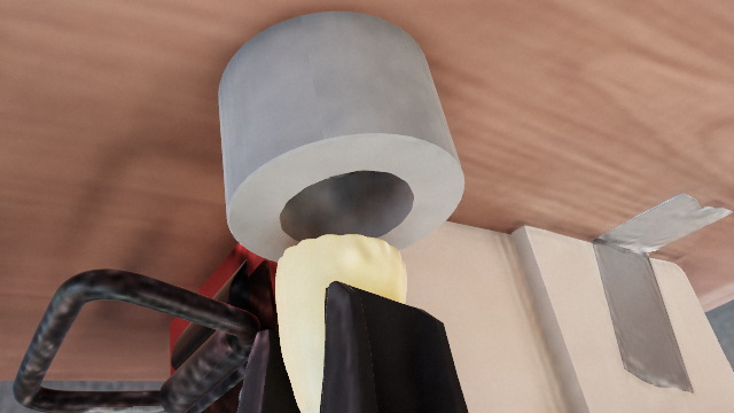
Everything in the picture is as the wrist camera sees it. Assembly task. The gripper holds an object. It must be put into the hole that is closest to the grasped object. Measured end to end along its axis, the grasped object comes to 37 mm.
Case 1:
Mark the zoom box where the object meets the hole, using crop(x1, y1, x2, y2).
crop(220, 100, 480, 360)
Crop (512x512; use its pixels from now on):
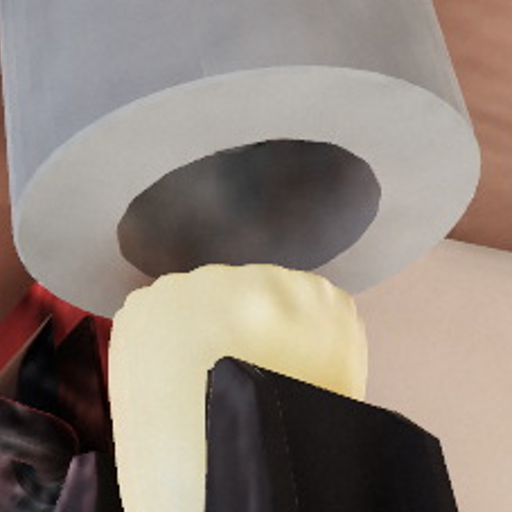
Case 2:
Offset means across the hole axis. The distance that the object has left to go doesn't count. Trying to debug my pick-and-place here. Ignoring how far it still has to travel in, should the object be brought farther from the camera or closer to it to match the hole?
Closer
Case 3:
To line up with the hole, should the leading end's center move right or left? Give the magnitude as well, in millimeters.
Right, 3.6 mm
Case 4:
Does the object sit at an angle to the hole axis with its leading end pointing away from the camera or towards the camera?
Away
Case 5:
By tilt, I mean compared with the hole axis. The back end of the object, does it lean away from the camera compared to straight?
No
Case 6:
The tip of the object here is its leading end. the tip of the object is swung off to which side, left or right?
right
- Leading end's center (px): [242, 322]
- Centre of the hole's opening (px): [253, 220]
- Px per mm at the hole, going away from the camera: 4.3
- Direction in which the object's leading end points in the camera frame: [0.01, -0.84, 0.54]
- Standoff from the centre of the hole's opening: 8.8 mm
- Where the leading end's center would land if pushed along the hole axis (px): [231, 261]
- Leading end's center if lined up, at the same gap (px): [265, 283]
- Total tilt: 11.3°
